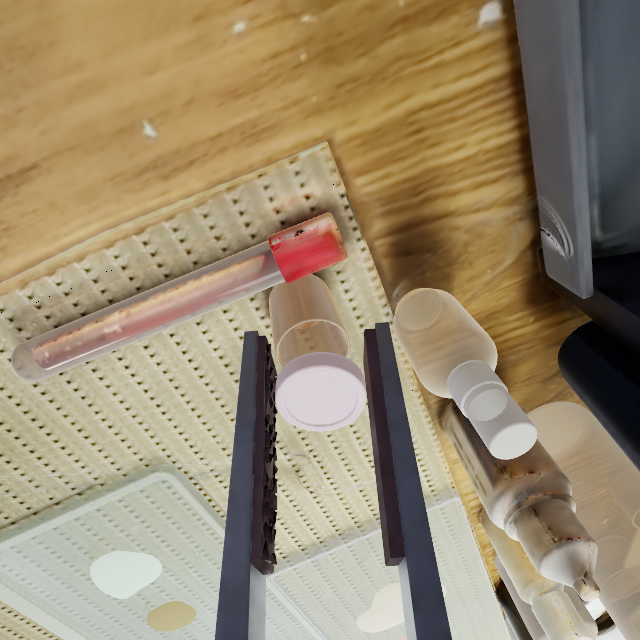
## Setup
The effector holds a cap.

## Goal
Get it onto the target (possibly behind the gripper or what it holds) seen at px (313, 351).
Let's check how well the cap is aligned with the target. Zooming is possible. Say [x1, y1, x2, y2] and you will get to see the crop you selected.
[240, 240, 420, 420]
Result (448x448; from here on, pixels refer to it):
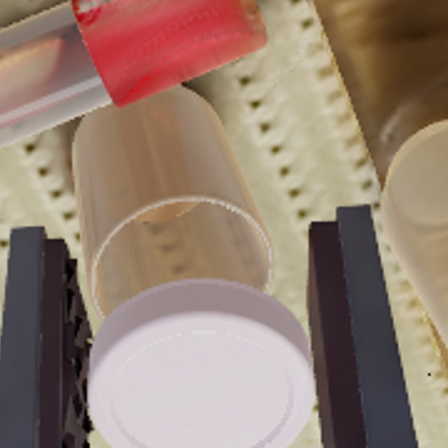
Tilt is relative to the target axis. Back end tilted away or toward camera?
away
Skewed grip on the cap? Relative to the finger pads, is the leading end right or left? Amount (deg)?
0 deg
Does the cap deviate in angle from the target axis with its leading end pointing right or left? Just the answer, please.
right
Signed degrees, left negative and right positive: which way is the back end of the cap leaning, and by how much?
-10°
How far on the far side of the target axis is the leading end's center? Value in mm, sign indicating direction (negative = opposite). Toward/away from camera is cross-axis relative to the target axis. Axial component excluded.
4.1
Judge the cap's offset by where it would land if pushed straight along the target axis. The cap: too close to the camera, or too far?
Too far
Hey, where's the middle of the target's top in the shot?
(182, 276)
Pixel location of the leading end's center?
(200, 363)
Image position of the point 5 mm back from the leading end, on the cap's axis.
(200, 396)
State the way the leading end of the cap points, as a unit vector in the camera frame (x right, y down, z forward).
[-0.01, -0.58, 0.82]
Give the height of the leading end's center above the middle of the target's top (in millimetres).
10.4
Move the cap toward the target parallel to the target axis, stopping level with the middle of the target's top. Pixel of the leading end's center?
(184, 306)
